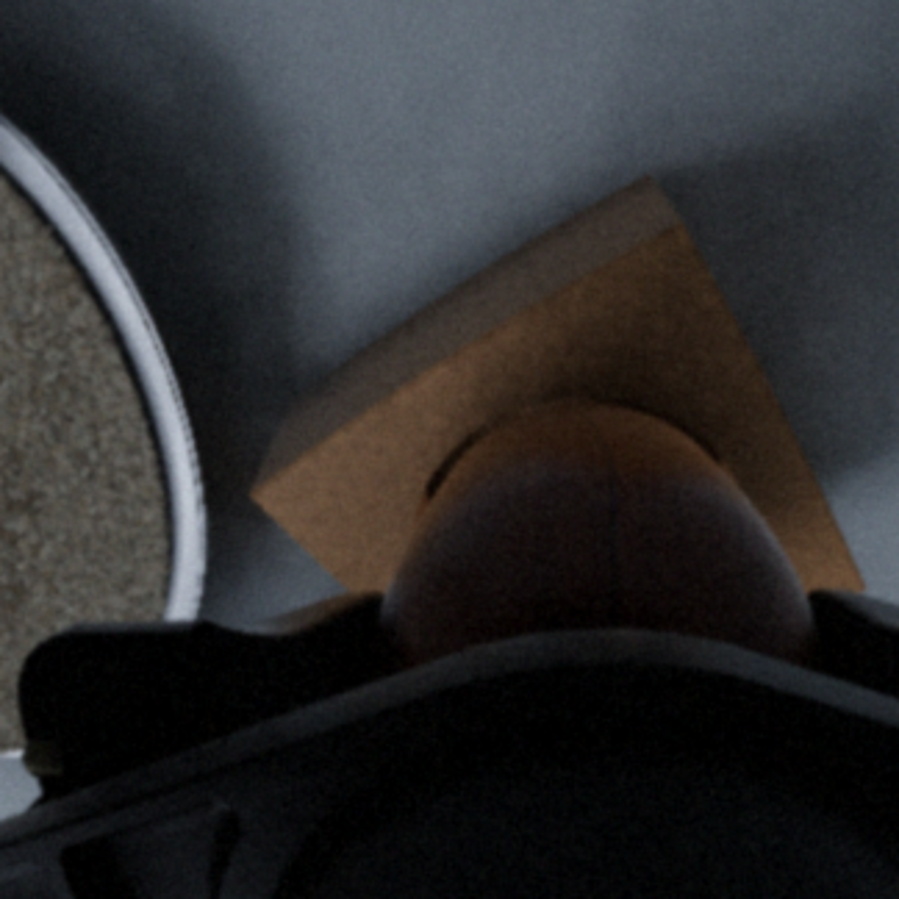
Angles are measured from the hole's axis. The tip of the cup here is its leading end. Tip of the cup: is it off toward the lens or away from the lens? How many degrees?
Away from the lens, 4.4°
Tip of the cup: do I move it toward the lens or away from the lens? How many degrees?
Toward the lens, 4.4°
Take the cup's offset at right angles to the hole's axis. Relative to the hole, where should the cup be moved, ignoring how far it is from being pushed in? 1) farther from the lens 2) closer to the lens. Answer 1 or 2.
1
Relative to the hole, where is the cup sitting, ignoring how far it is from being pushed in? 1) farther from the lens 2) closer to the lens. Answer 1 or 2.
2
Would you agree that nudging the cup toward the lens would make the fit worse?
Yes
